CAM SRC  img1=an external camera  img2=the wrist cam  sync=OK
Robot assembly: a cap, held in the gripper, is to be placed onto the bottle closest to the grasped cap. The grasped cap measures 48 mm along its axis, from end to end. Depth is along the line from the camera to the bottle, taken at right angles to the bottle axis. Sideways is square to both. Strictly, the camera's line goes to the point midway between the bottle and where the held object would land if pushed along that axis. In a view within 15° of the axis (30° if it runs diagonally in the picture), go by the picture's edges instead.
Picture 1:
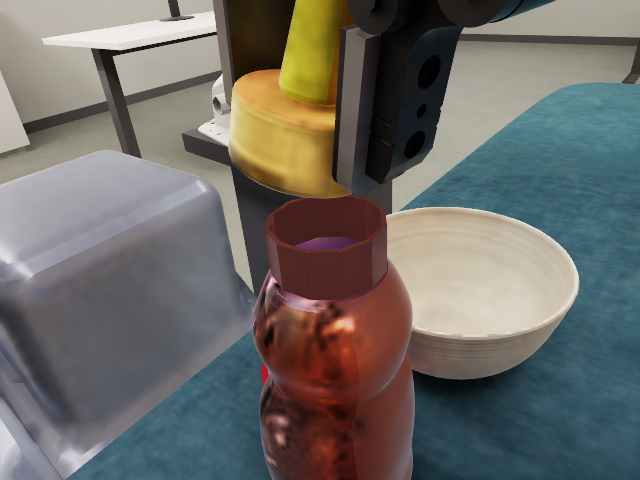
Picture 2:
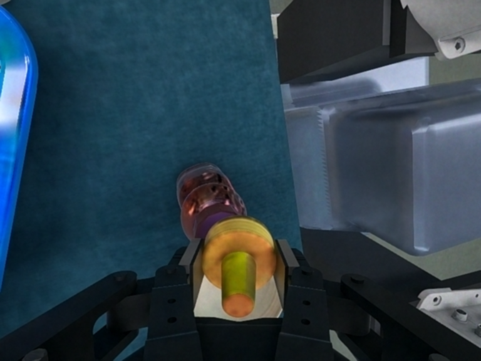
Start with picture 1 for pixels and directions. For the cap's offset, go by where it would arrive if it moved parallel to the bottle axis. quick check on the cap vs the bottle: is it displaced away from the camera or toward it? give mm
away from the camera, 6.0 mm
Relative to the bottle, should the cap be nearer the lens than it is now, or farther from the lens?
Nearer
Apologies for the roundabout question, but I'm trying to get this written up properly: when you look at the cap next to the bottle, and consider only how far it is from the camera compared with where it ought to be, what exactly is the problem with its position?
It's too far from the camera
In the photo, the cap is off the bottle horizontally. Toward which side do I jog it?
The right side
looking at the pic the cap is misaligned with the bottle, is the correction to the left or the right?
to the right
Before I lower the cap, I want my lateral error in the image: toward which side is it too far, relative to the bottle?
The left.
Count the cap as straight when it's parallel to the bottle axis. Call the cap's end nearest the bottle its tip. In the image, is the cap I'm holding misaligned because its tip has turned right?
No
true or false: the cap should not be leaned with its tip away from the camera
true
